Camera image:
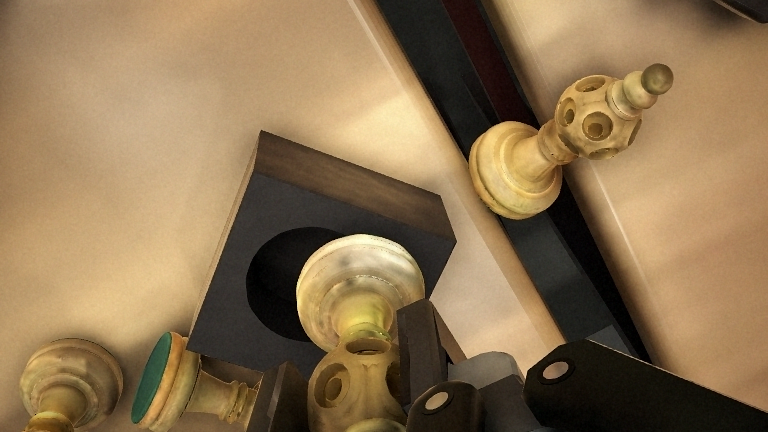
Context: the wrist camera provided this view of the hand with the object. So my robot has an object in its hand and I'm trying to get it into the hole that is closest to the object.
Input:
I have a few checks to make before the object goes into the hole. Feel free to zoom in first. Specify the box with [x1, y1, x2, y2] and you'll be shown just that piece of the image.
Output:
[210, 2, 640, 432]
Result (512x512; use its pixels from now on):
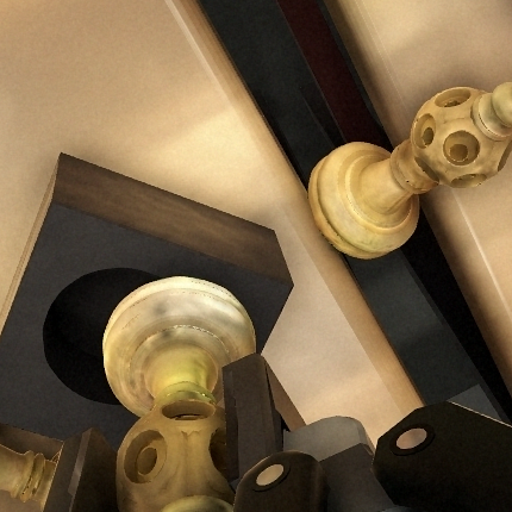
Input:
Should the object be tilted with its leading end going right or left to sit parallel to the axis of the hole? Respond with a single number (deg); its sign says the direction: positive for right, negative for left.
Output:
-1
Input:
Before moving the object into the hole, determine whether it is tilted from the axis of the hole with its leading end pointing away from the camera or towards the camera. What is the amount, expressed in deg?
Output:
2° towards
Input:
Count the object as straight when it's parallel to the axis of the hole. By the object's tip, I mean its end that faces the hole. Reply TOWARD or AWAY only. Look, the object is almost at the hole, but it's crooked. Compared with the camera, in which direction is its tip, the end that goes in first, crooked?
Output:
TOWARD
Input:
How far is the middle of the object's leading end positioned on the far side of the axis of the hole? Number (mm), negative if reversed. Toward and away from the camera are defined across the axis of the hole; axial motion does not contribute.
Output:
-5
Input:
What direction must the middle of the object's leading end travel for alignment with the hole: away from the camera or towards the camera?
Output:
Away
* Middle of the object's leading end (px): (179, 342)
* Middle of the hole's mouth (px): (120, 338)
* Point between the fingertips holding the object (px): (191, 442)
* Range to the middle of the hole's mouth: 22.1 cm
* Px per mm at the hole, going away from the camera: 4.1
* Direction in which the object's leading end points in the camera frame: [-0.06, -0.42, 0.91]
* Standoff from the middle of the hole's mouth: 12 mm
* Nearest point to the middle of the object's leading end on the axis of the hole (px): (120, 366)
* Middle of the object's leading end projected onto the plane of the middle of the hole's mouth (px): (176, 315)
